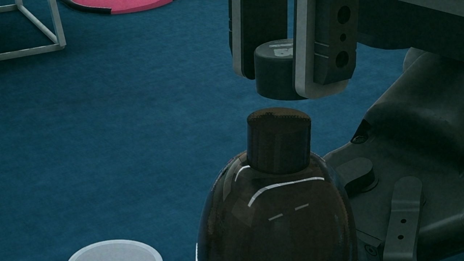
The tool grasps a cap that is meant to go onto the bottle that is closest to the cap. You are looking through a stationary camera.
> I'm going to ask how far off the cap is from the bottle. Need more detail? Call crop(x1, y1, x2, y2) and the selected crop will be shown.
crop(220, 20, 380, 180)
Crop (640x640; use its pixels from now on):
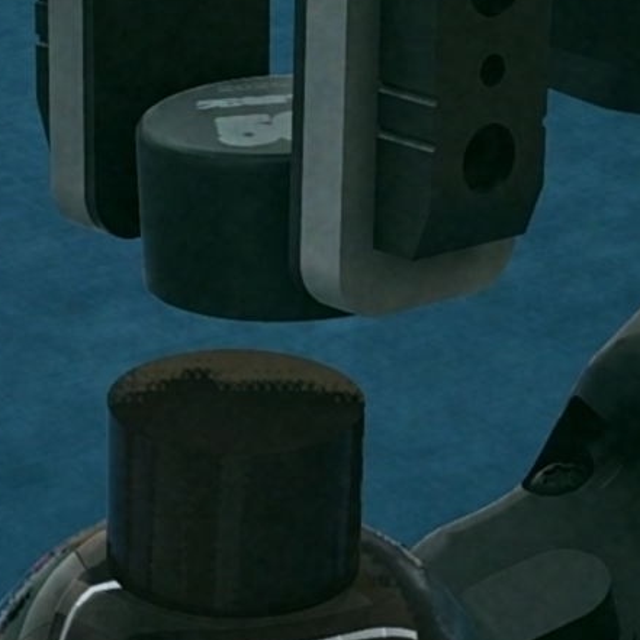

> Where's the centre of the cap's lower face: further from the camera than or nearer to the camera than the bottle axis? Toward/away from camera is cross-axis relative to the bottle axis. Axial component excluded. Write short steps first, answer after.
Lower end at (292, 273), bottle at (235, 399)
Gap along the axis ≈ 9.1 mm
Pushed straight on, it lands at (290, 361)
Its miss has a component of 38.3 px further from the camera
Scale that way ≈ 4.37 px/mm
Offset = 38.3 / 4.37 = 8.8 mm
Answer: further

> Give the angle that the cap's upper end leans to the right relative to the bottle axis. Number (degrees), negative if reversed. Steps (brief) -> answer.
Lower end at (292, 273)
10 mm back along its center line: (288, 172)
If it were straight, that would be at (293, 174)
The difference has a component of 5.5 px to the left
At about 10.77 px/mm, that's 5.5 / 10.77 = 0.5 mm
Its upper end leans asin(0.5 / 10) = 3° that way, so its lower end points to the right
Answer: -3

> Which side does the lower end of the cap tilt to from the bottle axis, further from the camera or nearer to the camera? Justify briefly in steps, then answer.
Lower end at (292, 273)
10 mm back along its center line: (288, 172)
If it were straight, that would be at (293, 174)
The difference has a component of 2.8 px further from the camera
At about 3.92 px/mm, that's 2.8 / 3.92 = 0.7 mm
Its upper end leans asin(0.7 / 10) = 4° that way, so its lower end points nearer to the camera
Answer: nearer

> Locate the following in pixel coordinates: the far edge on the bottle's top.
(237, 346)

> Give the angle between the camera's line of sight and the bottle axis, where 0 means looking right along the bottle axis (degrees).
65°

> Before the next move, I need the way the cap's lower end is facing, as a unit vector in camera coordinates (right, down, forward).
[0.06, 0.93, 0.36]

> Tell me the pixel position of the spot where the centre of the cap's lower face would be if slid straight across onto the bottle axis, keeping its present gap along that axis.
(236, 309)
